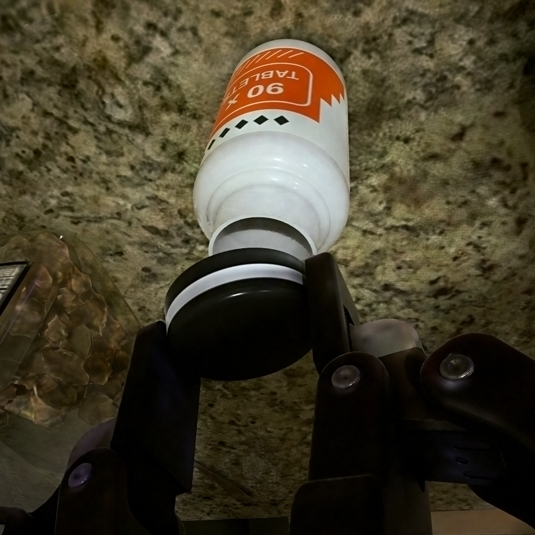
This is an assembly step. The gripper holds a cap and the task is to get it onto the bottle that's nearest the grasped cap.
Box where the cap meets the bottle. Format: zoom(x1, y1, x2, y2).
zoom(90, 140, 360, 410)
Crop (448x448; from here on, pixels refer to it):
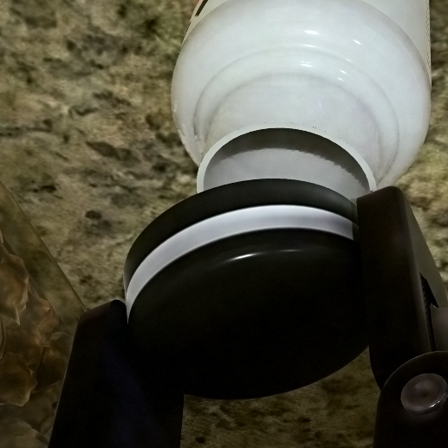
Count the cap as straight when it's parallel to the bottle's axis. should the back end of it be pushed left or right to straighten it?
left
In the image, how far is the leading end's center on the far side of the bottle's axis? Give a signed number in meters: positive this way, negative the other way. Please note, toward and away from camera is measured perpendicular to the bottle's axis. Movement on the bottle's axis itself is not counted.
0.0012
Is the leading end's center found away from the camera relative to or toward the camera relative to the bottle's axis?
away
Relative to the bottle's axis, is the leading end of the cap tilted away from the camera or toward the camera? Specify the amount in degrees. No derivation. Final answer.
4° toward
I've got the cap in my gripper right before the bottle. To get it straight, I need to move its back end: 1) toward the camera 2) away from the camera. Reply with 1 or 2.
1
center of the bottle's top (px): (286, 194)
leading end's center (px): (249, 262)
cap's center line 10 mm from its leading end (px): (260, 313)
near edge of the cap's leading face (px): (265, 176)
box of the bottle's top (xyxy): [196, 122, 376, 257]
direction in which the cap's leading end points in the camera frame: [-0.20, -0.75, 0.64]
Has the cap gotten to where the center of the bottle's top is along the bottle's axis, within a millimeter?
no
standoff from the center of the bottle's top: 0.0162 m
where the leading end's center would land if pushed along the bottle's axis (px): (262, 195)
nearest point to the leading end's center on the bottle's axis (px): (275, 262)
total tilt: 18°
